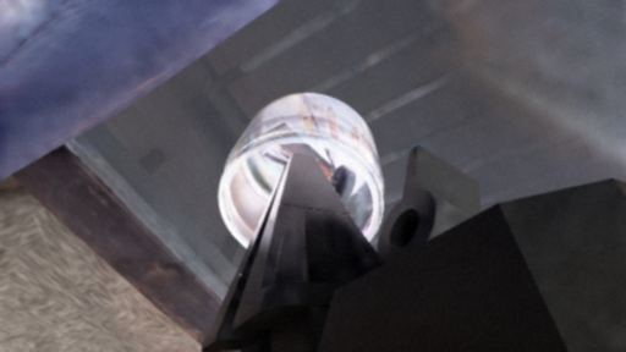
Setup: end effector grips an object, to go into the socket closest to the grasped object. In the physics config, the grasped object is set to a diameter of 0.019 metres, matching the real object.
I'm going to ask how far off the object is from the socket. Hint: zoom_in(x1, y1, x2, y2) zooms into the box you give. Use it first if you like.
zoom_in(200, 70, 470, 340)
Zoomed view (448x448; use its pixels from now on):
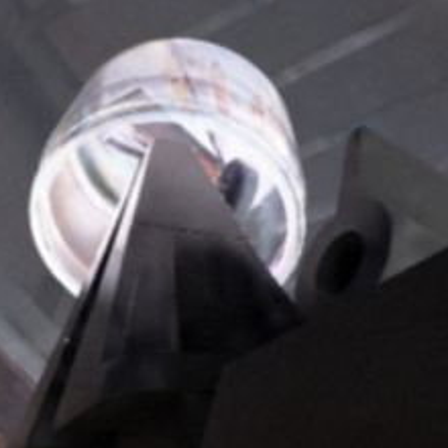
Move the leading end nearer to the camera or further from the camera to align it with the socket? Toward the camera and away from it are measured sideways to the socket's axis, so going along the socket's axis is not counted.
Nearer
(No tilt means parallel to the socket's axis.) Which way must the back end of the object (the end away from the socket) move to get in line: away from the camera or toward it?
Away from the camera
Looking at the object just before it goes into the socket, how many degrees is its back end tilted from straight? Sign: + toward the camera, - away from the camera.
+4.7°
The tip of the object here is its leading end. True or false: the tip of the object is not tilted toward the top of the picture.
False
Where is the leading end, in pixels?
(240, 196)
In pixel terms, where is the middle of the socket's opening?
(338, 263)
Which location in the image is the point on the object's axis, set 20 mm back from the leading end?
(174, 168)
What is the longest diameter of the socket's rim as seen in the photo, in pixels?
73
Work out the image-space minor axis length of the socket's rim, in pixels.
39
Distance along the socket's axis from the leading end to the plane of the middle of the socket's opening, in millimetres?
30.2 mm
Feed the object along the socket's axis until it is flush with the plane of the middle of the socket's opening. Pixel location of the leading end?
(329, 245)
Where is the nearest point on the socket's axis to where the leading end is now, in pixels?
(243, 212)
